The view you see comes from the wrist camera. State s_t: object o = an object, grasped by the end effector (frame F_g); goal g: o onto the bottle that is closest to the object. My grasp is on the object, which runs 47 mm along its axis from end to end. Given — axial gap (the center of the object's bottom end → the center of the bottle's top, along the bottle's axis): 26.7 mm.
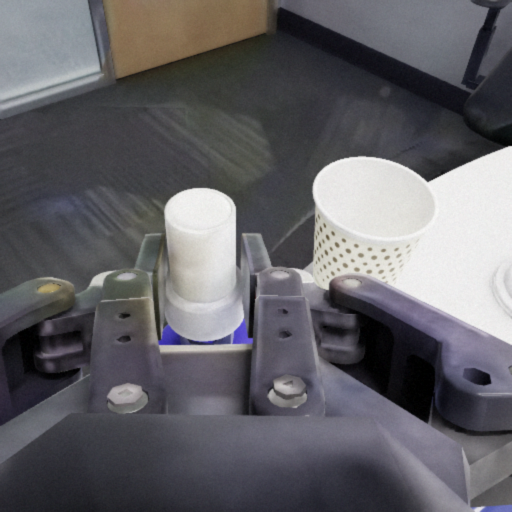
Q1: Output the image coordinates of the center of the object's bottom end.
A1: (205, 309)

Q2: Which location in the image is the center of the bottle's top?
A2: (206, 323)

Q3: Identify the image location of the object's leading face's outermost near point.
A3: (207, 342)

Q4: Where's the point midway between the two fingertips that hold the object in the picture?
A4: (204, 259)

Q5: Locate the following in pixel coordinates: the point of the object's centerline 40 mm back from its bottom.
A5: (201, 225)

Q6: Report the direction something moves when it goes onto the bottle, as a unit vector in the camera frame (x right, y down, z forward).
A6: [-0.04, 0.70, 0.71]

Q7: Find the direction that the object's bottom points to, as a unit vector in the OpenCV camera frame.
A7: [-0.04, 0.72, 0.69]

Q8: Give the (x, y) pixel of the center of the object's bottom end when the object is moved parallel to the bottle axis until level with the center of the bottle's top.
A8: (207, 351)

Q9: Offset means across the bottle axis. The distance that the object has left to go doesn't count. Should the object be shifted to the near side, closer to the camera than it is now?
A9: No

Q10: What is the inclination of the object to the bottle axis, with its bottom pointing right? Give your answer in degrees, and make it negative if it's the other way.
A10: 0
